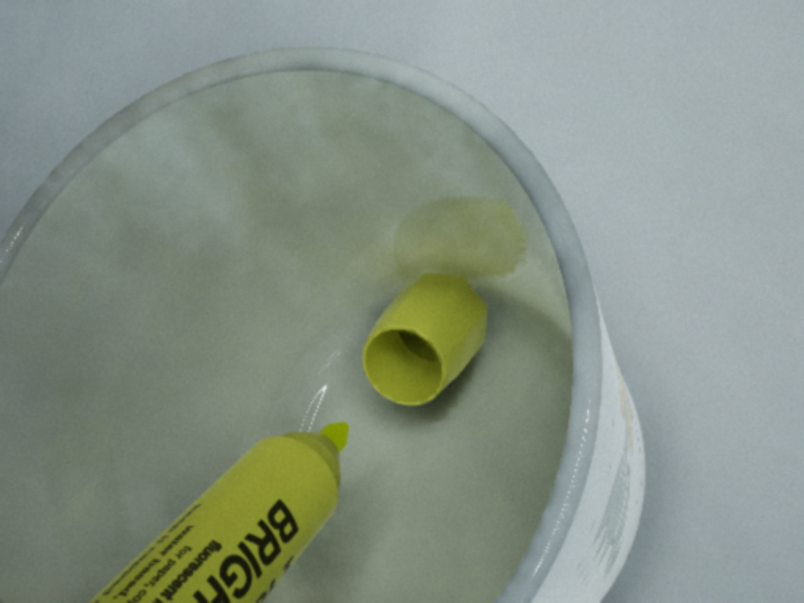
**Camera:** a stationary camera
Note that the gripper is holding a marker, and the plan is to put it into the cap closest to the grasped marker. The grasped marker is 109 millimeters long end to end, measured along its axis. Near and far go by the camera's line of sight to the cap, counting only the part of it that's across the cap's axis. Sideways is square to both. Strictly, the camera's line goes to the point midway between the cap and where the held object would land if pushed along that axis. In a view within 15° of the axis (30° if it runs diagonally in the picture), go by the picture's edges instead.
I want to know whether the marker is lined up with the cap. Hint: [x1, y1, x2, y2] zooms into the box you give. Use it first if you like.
[210, 300, 470, 560]
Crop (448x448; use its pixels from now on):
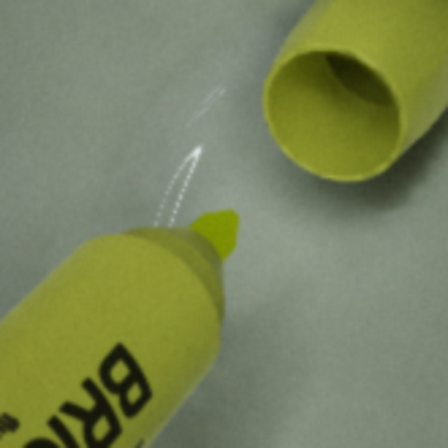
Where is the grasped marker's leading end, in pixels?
[224, 222]
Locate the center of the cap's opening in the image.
[333, 114]
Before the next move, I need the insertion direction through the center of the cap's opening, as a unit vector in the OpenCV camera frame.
[0.34, -0.39, 0.85]
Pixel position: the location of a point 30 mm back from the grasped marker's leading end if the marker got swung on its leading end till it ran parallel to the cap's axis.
[79, 401]
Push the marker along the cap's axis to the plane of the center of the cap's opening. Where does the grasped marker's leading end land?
[303, 123]
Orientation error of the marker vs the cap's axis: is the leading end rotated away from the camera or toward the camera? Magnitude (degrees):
Toward, 2°
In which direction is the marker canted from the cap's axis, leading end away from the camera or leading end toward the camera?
Toward
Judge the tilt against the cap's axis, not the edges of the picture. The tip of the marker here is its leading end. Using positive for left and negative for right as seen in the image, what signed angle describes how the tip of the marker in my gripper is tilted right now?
-3°
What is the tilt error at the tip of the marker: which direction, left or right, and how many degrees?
Right, 3°
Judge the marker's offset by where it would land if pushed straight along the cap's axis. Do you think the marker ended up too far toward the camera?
No
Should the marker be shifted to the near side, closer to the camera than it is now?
Yes
